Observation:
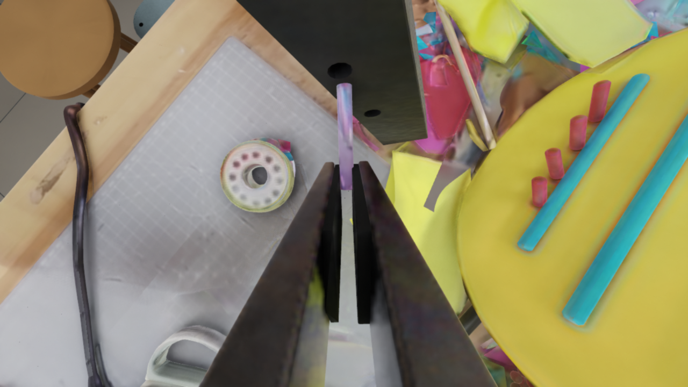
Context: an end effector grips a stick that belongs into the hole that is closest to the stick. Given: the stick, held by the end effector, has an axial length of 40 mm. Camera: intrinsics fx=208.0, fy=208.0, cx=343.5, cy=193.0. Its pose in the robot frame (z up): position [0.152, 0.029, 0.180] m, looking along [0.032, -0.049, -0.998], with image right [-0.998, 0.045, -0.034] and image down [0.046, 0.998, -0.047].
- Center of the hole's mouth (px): x=339, y=71
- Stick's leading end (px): x=344, y=85
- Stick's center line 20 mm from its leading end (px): x=345, y=138
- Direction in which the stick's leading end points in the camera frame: [-0.03, -0.99, -0.14]
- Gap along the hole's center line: 3 mm
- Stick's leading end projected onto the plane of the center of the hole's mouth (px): x=343, y=77
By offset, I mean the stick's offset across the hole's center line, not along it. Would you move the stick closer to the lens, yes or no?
Yes
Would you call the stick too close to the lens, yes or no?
No
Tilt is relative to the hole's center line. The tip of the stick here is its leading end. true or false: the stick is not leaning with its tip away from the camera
true
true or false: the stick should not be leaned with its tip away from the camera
false
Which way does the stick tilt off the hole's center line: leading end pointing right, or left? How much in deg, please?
1° right
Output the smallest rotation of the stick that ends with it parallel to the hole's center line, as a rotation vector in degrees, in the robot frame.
[11, 0, 1]
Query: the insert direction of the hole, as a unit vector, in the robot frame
[0.00, -1.00, 0.00]
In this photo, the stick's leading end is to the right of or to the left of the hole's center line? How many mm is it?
1 mm right
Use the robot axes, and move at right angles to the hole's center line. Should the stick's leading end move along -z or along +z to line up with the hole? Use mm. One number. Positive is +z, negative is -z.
4
